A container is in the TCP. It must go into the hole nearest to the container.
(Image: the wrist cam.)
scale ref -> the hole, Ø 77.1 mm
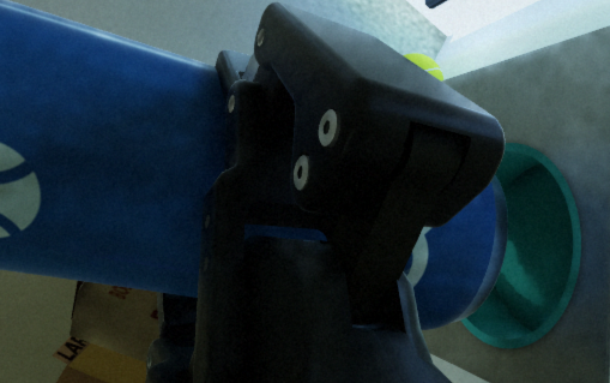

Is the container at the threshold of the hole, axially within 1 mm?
no
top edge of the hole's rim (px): [503, 151]
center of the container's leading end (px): [460, 239]
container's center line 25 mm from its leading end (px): [405, 227]
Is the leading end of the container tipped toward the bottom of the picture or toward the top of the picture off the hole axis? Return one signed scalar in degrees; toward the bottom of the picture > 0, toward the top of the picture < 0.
6
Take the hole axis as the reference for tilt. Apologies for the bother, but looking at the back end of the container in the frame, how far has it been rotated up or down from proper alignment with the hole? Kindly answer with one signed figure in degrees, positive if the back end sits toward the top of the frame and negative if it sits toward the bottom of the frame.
+6°
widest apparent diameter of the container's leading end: 160 px
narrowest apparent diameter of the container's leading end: 87 px
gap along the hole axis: 20.9 mm
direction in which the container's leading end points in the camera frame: [0.89, 0.26, 0.37]
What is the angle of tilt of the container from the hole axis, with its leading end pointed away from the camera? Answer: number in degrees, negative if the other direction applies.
-5
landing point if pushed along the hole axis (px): [499, 243]
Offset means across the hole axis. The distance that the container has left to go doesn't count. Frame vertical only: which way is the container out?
Toward the bottom
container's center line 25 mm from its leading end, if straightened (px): [407, 234]
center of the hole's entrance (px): [498, 241]
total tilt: 8 deg
